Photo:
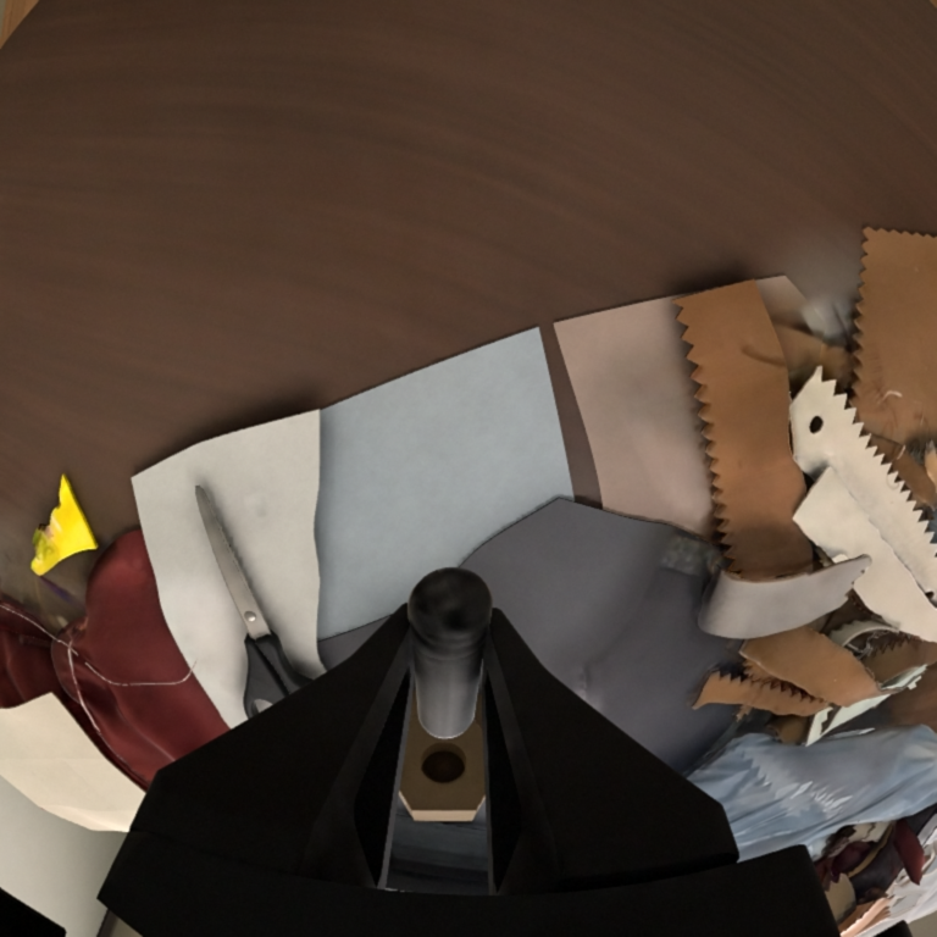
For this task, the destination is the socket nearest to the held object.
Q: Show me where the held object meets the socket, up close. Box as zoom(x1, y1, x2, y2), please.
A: zoom(340, 590, 610, 860)
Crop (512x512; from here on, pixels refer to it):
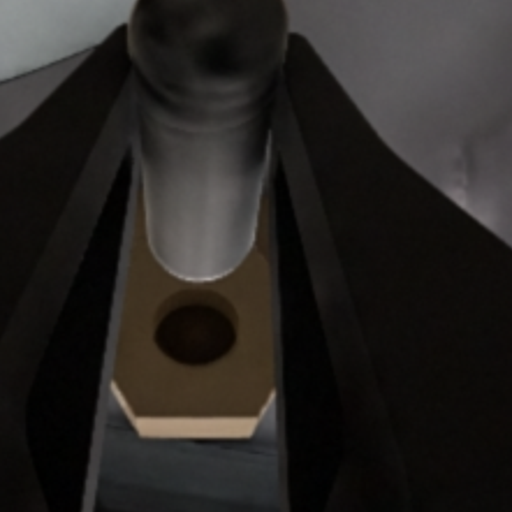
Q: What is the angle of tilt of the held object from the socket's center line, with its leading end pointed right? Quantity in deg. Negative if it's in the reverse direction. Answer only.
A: 1
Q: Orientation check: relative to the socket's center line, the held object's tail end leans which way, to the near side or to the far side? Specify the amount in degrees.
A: Far side, 4°
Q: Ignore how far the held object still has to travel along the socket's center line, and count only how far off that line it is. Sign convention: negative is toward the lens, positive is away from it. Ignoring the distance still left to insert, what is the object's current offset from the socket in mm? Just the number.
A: -4.7
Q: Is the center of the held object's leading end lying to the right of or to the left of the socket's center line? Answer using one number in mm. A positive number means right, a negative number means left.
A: -0.2
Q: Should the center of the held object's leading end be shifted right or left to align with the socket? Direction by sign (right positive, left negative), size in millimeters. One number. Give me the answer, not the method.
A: 0.2
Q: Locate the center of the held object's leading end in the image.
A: (199, 243)
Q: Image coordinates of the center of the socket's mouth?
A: (195, 325)
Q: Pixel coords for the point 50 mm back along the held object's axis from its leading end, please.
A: (202, 58)
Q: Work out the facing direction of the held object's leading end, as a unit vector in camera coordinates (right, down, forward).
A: [-0.05, 0.81, 0.58]
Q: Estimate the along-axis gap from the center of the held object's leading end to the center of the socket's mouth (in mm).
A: 64.4 mm
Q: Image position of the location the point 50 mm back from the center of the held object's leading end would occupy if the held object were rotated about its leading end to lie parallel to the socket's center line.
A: (208, 82)
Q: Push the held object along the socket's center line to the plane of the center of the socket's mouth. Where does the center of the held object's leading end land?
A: (193, 345)
